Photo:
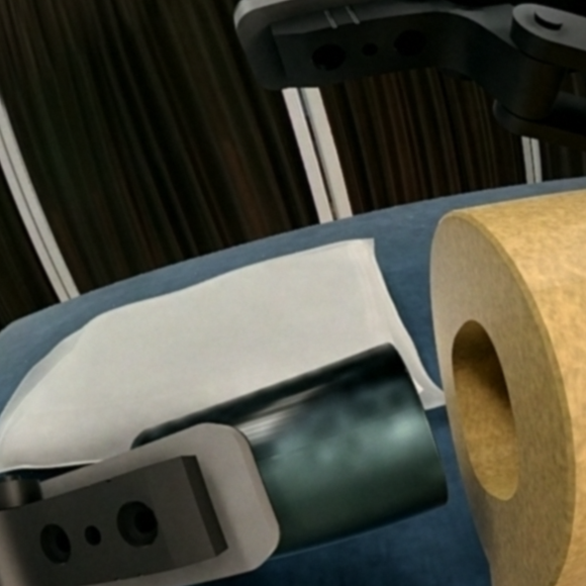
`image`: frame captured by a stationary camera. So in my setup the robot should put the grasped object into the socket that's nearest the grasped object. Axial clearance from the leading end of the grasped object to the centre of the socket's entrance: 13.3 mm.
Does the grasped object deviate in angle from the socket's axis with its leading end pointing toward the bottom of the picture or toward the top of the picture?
Up

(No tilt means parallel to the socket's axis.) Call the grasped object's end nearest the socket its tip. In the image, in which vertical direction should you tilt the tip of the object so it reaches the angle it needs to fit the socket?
Down

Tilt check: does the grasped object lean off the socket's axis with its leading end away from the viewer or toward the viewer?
Away

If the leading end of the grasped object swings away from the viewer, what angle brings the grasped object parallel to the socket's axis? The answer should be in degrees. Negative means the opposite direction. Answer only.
-2
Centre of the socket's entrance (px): (479, 411)
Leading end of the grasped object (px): (413, 424)
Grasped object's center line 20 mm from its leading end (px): (314, 459)
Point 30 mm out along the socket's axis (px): (328, 443)
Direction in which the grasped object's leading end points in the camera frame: [0.93, -0.34, -0.13]
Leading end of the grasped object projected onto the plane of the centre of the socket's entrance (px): (479, 408)
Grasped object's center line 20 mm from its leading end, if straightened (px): (311, 444)
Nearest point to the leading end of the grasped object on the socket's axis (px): (414, 427)
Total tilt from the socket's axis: 9 degrees
